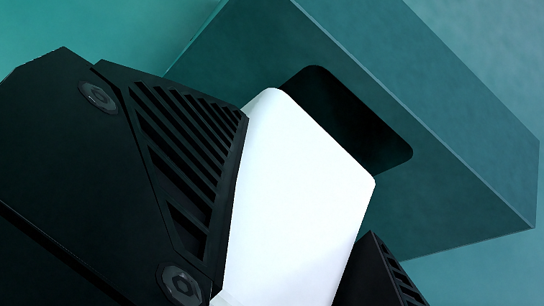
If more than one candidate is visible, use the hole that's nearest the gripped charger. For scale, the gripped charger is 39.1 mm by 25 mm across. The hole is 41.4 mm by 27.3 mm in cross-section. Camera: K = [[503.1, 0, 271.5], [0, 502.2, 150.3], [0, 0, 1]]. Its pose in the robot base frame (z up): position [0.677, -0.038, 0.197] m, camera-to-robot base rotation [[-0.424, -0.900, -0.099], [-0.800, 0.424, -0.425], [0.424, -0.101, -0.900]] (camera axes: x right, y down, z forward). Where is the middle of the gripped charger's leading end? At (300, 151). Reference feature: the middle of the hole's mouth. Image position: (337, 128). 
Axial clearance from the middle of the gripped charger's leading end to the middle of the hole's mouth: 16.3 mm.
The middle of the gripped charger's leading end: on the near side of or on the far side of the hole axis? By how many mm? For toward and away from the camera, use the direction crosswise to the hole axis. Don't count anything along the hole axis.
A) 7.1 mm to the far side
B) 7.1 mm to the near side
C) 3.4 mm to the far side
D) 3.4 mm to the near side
D
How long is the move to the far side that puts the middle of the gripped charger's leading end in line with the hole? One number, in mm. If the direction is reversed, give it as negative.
3.4
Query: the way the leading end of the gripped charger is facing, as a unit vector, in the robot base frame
[0.35, -0.86, -0.36]
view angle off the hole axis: 47 degrees
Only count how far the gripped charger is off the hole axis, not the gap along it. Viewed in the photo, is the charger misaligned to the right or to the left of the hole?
Left
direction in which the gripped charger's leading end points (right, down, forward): [0.39, -0.65, 0.66]
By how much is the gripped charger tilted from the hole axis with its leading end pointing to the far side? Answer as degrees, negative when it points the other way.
4
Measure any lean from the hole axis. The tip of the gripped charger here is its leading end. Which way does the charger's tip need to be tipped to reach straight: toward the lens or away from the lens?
Toward the lens, by 4°.
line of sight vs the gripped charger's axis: 47 degrees
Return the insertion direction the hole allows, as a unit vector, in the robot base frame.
[0.42, -0.85, -0.33]
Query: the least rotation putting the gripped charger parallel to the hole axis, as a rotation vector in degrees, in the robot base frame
[-1, -2, 4]
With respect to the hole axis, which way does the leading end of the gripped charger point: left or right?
right
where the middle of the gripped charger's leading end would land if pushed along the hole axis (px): (318, 111)
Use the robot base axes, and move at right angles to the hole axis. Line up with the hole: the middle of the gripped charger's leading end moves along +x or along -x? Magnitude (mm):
-x, 6.8 mm
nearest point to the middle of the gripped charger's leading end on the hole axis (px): (320, 169)
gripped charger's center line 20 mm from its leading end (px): (271, 205)
